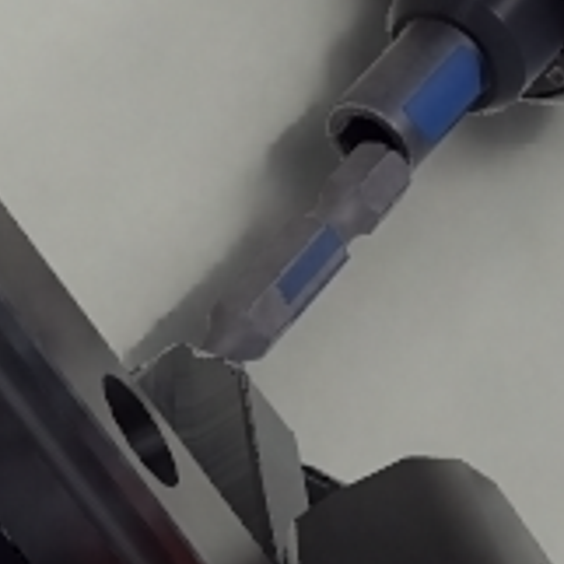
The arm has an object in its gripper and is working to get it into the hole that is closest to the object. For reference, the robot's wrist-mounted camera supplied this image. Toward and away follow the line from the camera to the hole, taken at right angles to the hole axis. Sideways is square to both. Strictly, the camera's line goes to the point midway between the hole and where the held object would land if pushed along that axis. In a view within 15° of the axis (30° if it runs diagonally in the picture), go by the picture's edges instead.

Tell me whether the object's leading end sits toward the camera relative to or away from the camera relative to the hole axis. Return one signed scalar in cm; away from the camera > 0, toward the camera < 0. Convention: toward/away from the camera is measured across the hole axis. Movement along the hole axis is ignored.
-0.2
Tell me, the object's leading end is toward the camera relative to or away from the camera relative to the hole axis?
toward
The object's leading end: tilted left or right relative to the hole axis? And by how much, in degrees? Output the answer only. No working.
0°
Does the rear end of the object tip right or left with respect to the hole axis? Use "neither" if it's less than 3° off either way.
neither
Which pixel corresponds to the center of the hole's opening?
[368, 145]
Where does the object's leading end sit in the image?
[386, 164]
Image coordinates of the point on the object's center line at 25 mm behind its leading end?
[241, 327]
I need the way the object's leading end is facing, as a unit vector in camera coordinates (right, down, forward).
[0.60, -0.61, 0.52]
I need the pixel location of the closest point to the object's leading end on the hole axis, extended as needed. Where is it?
[360, 154]
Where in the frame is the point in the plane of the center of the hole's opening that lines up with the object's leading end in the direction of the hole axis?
[394, 155]
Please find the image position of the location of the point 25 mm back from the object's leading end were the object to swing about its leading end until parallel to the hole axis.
[241, 327]
